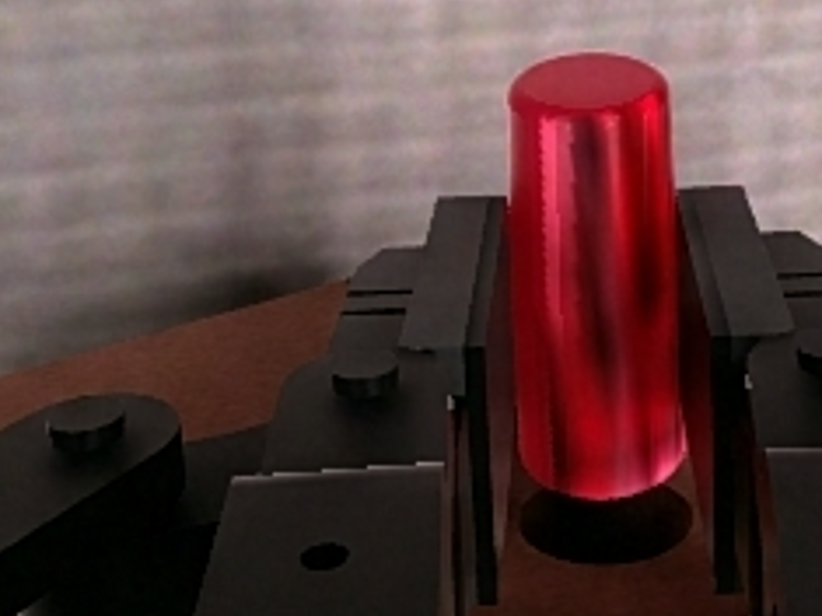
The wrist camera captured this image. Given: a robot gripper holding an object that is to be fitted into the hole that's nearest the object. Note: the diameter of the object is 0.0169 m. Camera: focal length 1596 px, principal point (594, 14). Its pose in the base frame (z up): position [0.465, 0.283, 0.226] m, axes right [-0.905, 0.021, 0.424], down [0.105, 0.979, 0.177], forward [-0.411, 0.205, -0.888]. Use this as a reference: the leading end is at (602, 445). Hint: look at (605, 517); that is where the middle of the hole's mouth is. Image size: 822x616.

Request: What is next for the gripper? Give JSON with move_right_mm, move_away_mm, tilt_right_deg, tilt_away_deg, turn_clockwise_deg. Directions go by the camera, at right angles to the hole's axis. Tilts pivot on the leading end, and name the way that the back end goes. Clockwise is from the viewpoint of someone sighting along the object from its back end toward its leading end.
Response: {"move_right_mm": 0.2, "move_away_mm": -2.2, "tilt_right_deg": 1, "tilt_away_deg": 10, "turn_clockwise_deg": 0}

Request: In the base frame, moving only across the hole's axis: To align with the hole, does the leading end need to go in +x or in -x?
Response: +x

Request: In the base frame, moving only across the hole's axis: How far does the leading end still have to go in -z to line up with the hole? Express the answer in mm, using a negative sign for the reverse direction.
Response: -2.0

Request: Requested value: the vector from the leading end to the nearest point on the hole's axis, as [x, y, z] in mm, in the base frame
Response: [0.8, 0.0, 2.0]

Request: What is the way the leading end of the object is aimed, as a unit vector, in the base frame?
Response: [-0.09, 0.98, -0.15]

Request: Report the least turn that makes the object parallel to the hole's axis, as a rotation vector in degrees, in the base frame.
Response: [9, 0, -5]

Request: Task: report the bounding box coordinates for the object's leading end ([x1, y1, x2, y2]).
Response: [520, 396, 684, 499]

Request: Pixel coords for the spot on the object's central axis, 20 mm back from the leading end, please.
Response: (595, 277)

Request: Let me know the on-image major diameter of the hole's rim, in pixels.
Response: 176

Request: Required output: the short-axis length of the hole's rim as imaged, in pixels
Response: 91

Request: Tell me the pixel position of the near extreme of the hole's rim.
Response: (606, 565)

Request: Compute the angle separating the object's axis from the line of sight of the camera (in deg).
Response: 53

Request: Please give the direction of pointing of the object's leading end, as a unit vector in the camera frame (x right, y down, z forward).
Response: [0.03, 0.93, 0.37]

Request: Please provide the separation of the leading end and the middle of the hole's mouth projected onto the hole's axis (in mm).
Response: 6.8

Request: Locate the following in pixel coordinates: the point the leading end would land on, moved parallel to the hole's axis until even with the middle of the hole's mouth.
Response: (603, 506)

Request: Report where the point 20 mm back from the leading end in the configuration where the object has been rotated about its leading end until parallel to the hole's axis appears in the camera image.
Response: (598, 261)
